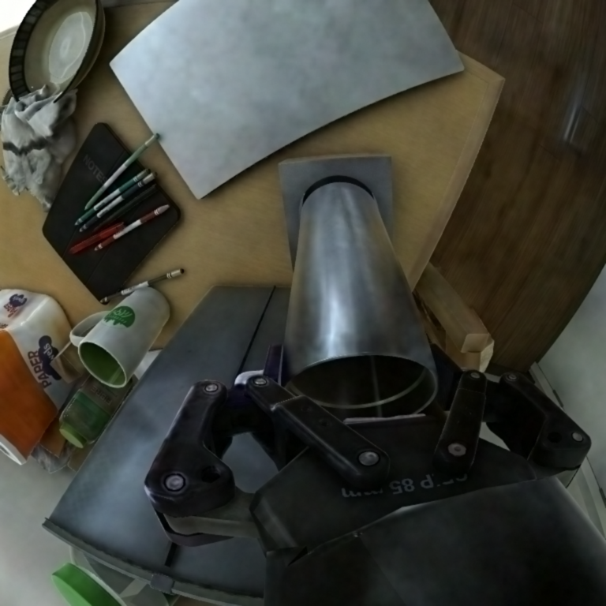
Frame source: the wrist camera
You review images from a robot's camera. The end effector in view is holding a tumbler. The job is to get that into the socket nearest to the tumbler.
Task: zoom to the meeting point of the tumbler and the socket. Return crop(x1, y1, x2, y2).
crop(180, 80, 530, 430)
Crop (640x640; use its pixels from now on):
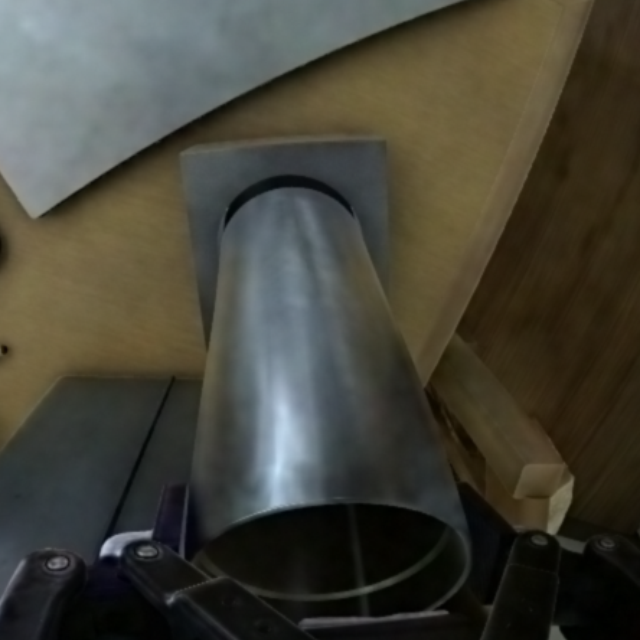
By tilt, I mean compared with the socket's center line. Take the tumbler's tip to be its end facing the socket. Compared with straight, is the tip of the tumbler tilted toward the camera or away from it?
The tip is tilted 12° toward the camera.
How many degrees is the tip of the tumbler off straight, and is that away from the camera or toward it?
12°, toward the camera
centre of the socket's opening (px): [290, 246]
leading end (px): [291, 251]
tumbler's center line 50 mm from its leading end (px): [298, 302]
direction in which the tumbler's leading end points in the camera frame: [0.04, -0.69, 0.72]
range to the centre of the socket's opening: 30.1 cm
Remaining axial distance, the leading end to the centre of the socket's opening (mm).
Unclear at this size: roughly 0 to 14 mm. A closer look would settle it.
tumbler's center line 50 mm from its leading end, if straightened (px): [292, 281]
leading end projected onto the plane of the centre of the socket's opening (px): [291, 246]
